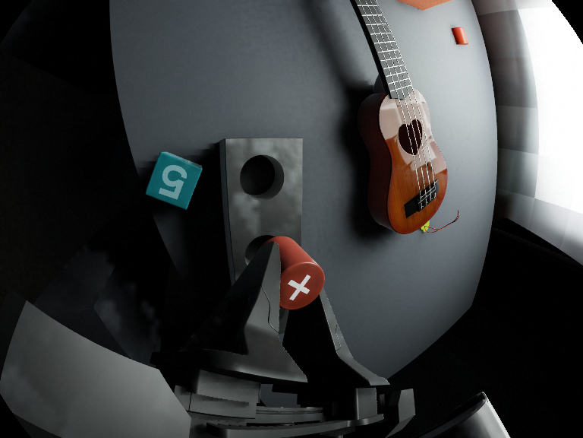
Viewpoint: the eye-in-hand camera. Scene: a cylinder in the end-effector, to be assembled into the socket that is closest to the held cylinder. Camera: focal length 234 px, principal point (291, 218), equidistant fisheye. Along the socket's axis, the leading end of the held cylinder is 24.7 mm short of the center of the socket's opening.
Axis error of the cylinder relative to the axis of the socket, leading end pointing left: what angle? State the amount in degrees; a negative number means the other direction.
2

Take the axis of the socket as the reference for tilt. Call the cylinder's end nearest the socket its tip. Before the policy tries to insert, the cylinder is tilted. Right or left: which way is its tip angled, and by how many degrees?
Left, 2 degrees

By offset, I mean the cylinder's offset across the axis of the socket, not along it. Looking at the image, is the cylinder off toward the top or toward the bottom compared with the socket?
It's off toward the top of the image.

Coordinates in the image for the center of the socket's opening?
(265, 254)

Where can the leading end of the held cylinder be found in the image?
(277, 257)

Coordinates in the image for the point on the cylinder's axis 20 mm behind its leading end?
(291, 275)

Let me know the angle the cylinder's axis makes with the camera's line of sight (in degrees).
36°

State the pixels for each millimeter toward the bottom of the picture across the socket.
1.3

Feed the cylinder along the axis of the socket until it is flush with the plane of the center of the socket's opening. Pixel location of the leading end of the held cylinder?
(265, 242)

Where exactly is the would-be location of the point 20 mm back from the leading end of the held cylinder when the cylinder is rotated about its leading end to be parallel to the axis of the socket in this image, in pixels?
(290, 273)

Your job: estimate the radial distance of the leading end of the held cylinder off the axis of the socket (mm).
9.3 mm
